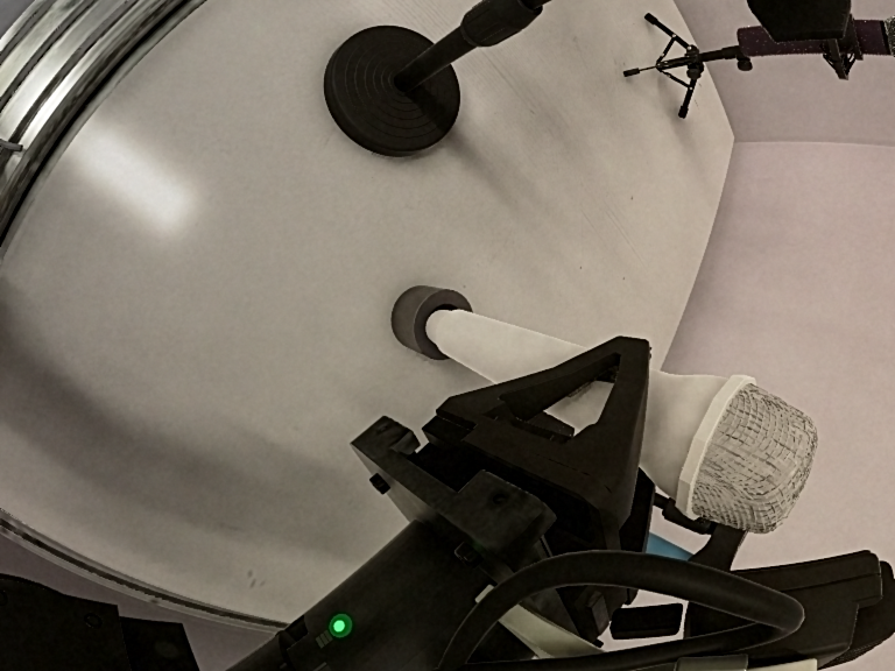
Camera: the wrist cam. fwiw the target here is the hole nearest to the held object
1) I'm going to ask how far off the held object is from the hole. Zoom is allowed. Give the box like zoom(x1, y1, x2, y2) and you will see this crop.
zoom(380, 250, 550, 420)
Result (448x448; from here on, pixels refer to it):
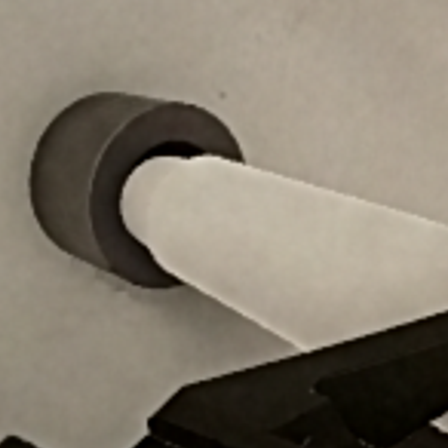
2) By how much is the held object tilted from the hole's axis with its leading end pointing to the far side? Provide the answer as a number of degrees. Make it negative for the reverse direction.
3.7
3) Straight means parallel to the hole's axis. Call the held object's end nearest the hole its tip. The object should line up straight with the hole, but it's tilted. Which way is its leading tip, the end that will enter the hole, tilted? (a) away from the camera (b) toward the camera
a
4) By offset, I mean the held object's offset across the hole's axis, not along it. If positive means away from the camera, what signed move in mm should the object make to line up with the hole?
+6 mm
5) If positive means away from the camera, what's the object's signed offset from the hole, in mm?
-6 mm
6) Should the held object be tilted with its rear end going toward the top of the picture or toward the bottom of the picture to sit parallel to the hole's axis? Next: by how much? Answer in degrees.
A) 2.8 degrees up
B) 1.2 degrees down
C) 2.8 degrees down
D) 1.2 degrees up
A
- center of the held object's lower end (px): (159, 199)
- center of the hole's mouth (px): (172, 197)
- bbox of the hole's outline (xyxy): [122, 140, 219, 253]
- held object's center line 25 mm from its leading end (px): (205, 219)
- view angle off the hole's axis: 33.8 degrees
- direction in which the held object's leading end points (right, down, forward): [-0.47, -0.21, 0.86]
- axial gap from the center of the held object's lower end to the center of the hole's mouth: 4 mm
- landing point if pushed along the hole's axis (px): (152, 197)
